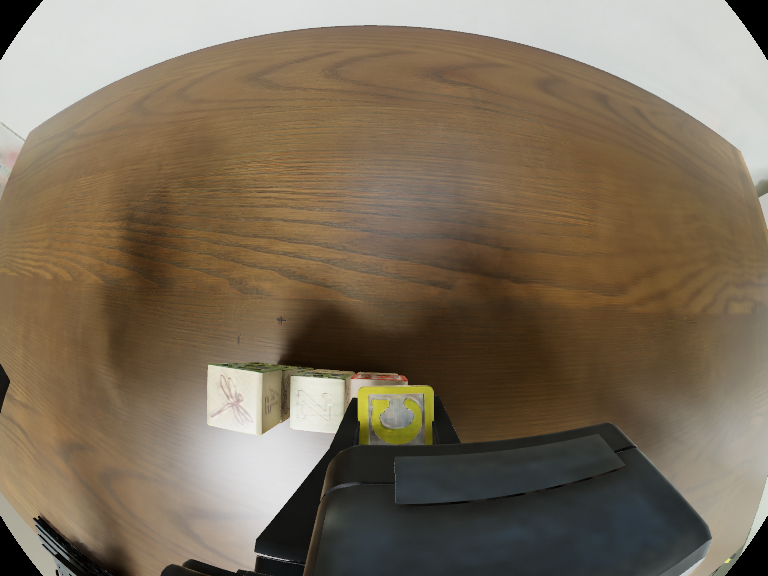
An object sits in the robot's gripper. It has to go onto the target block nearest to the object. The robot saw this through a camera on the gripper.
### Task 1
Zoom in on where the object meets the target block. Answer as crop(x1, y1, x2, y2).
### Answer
crop(320, 360, 460, 500)
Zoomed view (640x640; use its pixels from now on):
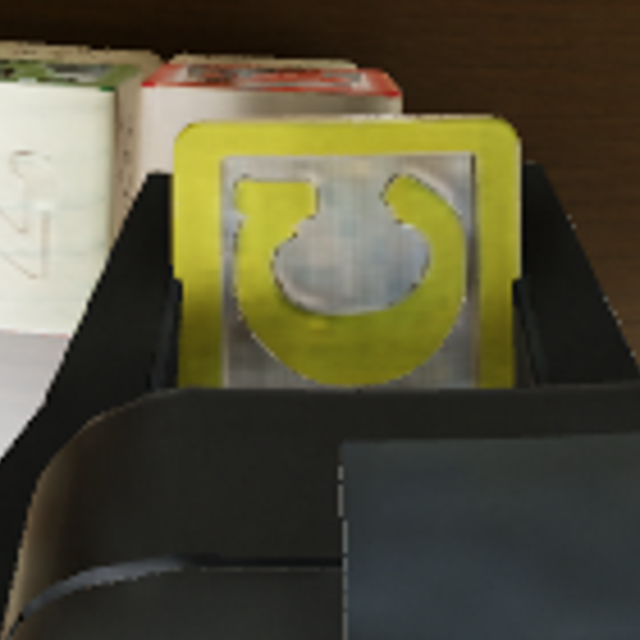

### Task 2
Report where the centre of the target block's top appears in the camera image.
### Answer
[265, 218]

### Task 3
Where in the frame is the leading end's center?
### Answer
[335, 254]

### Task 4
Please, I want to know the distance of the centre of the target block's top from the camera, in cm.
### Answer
16.2 cm

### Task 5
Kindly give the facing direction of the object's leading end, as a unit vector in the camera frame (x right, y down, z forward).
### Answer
[-0.01, 0.30, 0.95]

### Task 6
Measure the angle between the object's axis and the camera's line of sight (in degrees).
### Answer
6 degrees

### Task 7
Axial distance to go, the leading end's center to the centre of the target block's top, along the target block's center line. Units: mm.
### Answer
Unclear from nearly end-on: probably 0 to 15 mm. A side view would settle it.

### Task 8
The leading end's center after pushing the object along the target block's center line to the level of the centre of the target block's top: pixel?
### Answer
[333, 235]

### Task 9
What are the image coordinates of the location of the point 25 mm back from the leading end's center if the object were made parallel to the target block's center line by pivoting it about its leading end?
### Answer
[343, 313]

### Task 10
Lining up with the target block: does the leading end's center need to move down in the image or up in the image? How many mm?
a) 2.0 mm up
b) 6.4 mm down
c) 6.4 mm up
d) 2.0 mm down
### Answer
a

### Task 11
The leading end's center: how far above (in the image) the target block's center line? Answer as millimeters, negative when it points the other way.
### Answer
-2.0

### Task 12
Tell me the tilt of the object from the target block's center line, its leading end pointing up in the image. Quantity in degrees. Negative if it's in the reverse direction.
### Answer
-6

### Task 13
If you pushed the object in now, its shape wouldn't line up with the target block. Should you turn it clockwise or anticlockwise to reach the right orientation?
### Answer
Turn it clockwise.

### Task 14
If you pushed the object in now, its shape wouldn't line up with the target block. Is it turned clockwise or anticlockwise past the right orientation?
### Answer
It's turned anticlockwise past it.
